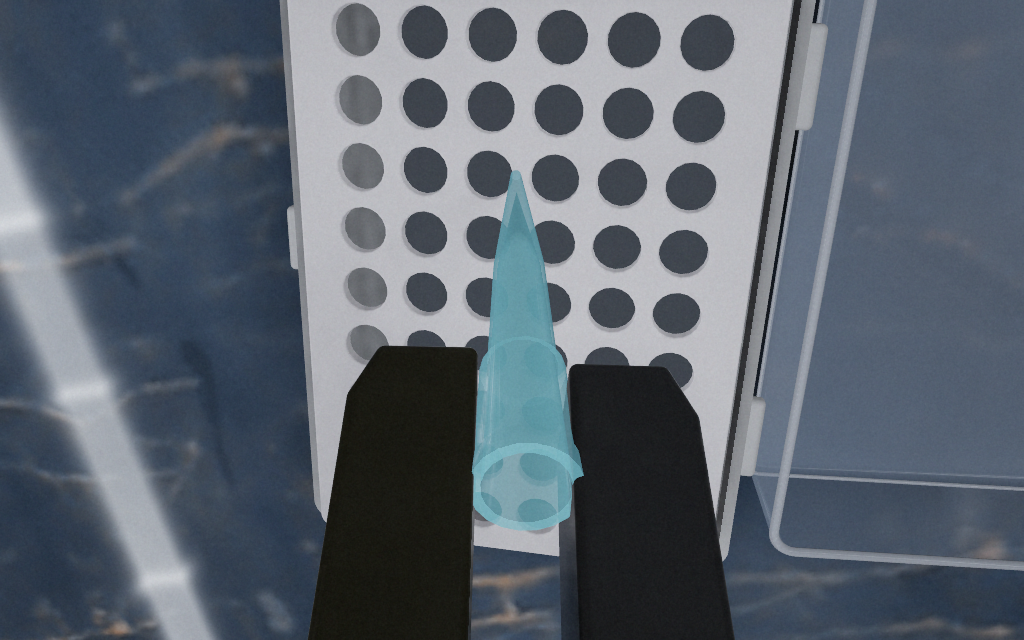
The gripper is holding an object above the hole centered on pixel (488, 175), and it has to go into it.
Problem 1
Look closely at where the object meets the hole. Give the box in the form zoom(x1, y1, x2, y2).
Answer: zoom(400, 100, 580, 280)
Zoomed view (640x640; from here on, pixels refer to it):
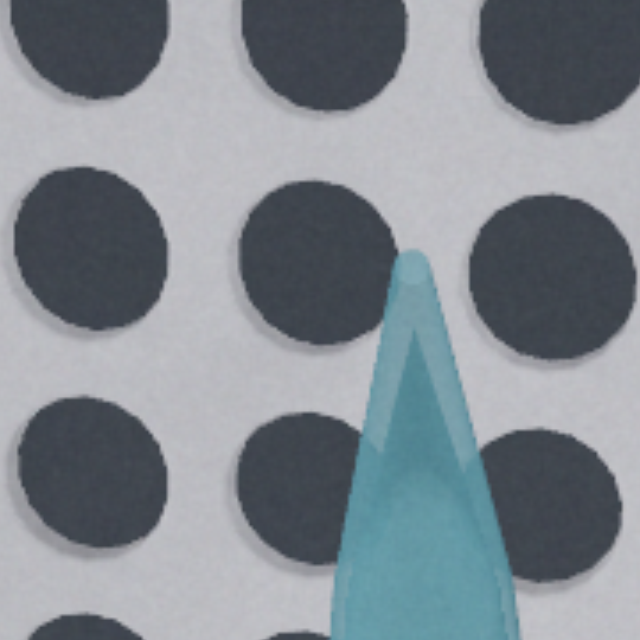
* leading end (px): [411, 267]
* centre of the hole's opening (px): [313, 268]
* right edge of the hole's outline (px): [399, 271]
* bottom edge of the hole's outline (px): [314, 354]
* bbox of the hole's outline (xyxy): [229, 180, 398, 353]
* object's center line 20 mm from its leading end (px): [418, 457]
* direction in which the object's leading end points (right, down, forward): [-0.01, -0.51, 0.86]
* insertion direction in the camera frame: [0.16, -0.35, 0.92]
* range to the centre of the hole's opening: 12.7 cm
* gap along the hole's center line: 2.8 mm
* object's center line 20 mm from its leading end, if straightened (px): [327, 365]
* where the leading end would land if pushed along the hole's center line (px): [421, 255]
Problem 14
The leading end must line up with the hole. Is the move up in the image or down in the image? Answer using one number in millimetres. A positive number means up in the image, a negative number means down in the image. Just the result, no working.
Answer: -0.7
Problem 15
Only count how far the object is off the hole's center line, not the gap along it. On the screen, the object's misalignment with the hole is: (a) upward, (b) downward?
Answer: (a) upward
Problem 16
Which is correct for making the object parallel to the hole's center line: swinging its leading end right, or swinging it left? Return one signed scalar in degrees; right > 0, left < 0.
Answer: +9.6
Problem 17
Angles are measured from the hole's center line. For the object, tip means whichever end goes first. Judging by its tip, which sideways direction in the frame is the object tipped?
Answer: Left
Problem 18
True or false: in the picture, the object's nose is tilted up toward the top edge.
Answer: True
